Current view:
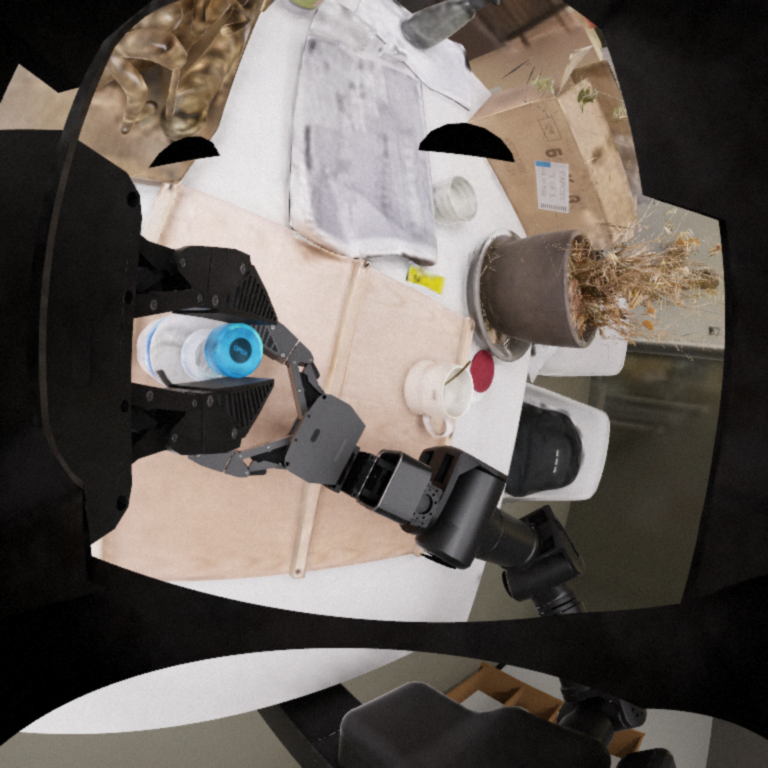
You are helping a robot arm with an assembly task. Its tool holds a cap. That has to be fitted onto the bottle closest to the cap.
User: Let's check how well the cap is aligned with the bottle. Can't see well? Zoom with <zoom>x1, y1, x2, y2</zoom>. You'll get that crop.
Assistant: <zoom>160, 280, 270, 390</zoom>
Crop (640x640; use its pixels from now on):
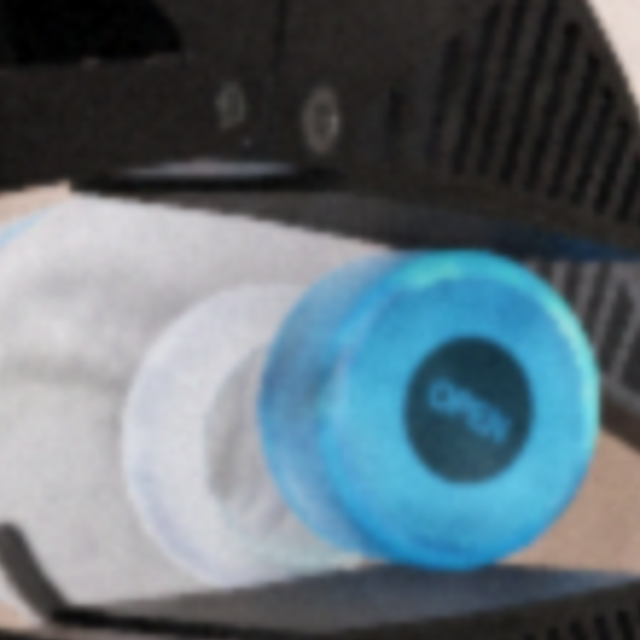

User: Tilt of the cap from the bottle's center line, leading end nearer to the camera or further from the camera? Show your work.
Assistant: If it were straight, the cap would be seen about 18° from end-on
It's seen about 24° from end-on
Its rear end leans 24 - 18 = 6° further from the camera, so its leading end points nearer to the camera
Final answer: nearer

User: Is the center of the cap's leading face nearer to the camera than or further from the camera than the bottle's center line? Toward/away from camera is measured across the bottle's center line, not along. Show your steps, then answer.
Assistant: Leading end at (396, 405), bottle at (310, 447)
Gap along the axis ≈ 3.9 mm
Pushed straight on, it lands at (384, 404)
Its miss has a component of 67.4 px further from the camera
Scale that way ≈ 9.16 px/mm
Offset = 67.4 / 9.16 = 7.4 mm
Final answer: further
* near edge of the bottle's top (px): (193, 431)
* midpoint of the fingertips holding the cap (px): (546, 413)
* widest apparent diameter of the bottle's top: 251 px
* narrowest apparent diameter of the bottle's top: 230 px
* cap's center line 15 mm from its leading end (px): (460, 410)
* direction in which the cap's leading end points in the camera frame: [-0.74, -0.10, 0.66]
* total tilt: 6°
